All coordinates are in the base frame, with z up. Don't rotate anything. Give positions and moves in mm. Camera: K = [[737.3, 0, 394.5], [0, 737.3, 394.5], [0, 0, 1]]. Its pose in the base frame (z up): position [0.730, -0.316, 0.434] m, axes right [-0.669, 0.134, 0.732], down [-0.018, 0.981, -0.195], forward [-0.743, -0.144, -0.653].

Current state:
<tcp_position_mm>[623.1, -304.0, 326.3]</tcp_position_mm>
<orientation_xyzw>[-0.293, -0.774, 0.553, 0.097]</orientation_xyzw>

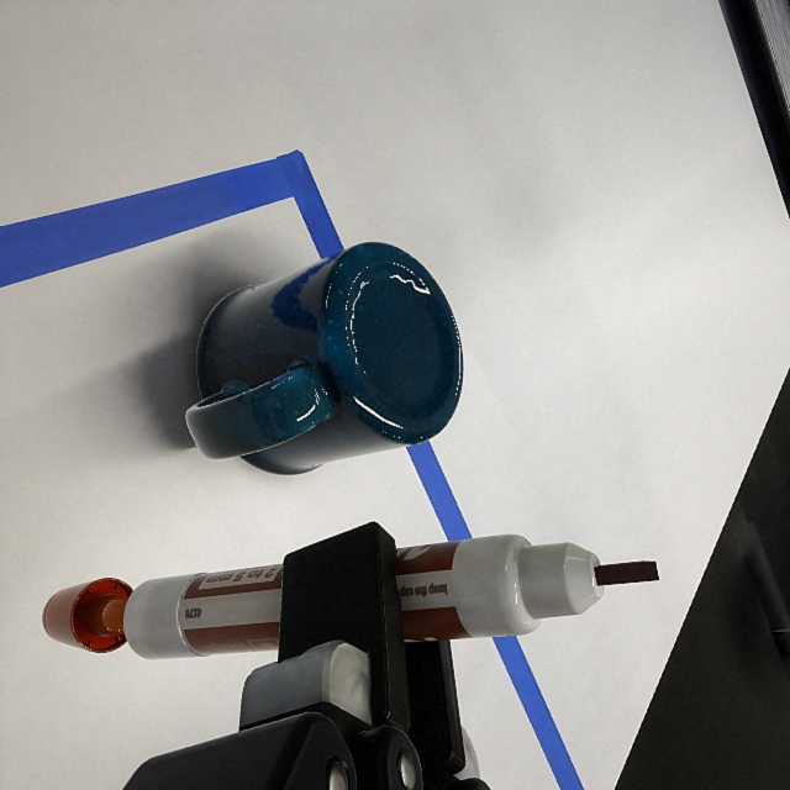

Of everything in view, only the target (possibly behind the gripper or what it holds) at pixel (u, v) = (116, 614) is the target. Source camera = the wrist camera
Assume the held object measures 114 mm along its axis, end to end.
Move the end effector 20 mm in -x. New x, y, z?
[603.1, -304.0, 326.3]
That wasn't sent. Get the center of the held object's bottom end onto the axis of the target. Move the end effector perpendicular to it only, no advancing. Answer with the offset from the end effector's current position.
[-3.2, -0.3, 0.0]
